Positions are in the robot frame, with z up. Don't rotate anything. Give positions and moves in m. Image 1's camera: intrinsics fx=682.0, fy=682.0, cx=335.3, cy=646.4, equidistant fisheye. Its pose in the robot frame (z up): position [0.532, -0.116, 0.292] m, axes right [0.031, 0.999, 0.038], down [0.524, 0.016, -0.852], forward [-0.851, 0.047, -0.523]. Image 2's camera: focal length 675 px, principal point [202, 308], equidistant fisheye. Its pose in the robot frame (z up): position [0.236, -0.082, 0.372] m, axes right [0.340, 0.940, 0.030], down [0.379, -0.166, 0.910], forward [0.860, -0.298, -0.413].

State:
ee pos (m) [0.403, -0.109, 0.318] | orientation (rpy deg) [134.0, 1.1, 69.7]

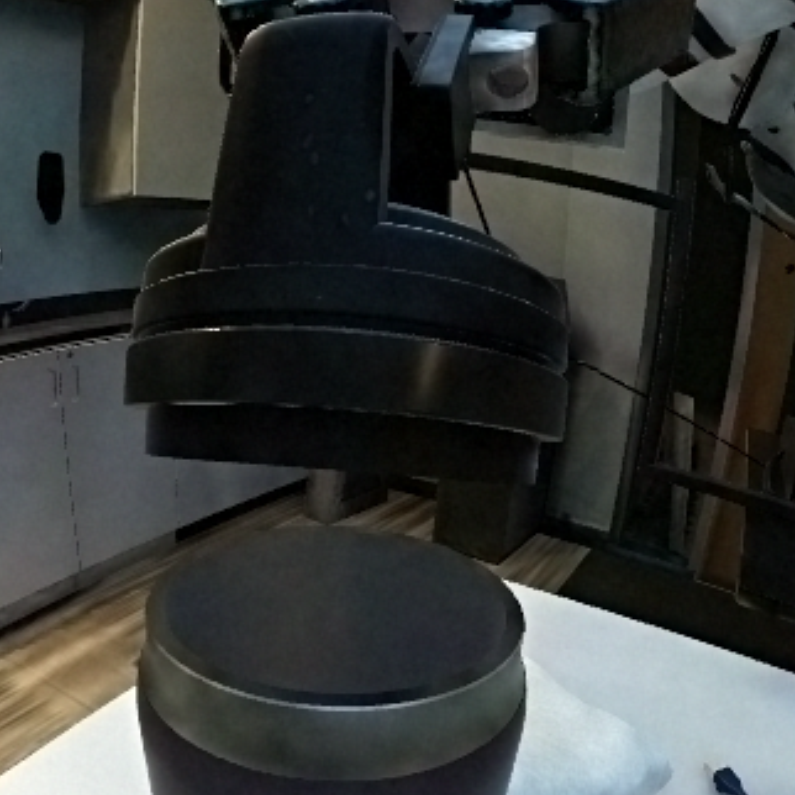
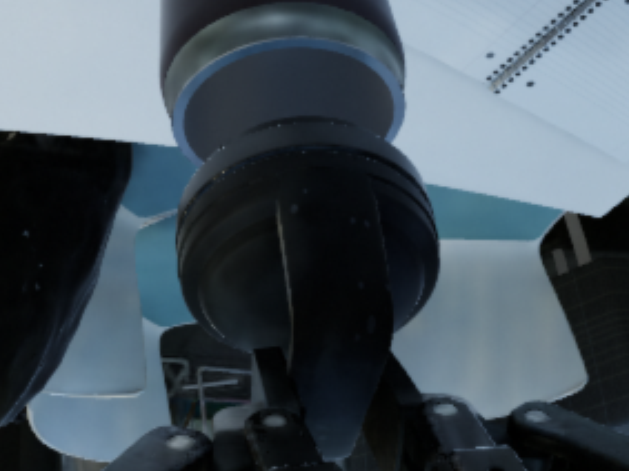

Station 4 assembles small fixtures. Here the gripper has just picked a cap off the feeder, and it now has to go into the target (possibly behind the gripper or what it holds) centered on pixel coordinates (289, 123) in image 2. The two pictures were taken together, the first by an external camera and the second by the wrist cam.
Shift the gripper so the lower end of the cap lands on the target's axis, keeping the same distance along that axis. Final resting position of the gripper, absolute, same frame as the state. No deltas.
[0.398, -0.108, 0.318]
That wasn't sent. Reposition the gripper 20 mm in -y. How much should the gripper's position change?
[0.000, -0.020, 0.000]
